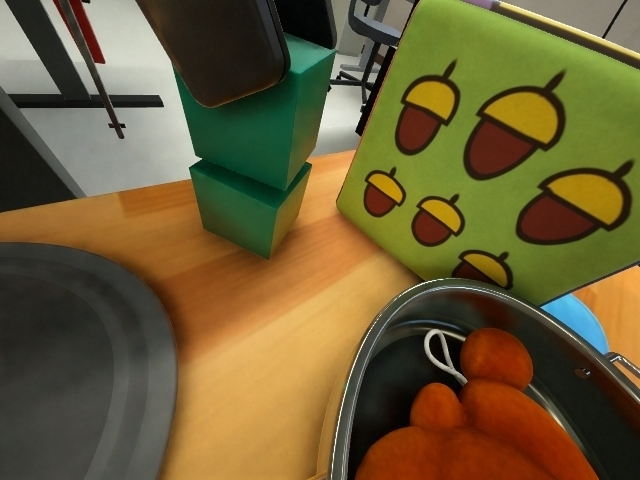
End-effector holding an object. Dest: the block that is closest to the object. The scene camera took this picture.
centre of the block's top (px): (258, 165)
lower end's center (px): (262, 151)
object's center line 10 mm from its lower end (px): (263, 121)
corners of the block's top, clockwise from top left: (186, 167), (244, 131), (313, 164), (276, 210)
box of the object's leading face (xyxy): [194, 120, 315, 192]
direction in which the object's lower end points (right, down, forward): [-0.22, 0.59, 0.77]
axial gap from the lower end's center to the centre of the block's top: 2.7 mm
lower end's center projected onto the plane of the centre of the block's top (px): (262, 158)

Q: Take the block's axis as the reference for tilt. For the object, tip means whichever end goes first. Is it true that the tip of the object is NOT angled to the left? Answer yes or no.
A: yes

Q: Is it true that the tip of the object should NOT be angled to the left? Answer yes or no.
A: no

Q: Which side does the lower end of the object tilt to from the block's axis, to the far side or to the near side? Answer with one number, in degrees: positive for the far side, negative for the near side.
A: -0.4

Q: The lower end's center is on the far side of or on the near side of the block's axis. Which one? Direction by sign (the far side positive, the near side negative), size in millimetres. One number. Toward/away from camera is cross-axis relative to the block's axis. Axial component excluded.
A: 4.2

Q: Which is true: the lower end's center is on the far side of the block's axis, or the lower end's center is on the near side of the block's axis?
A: far side

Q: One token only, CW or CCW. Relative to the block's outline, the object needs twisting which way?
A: CW

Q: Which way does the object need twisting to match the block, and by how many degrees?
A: Clockwise, 3.1°

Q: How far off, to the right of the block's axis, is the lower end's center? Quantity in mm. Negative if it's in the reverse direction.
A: 1.2

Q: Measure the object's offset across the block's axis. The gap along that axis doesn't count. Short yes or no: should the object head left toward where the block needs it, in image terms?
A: Yes
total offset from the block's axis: 4.3 mm
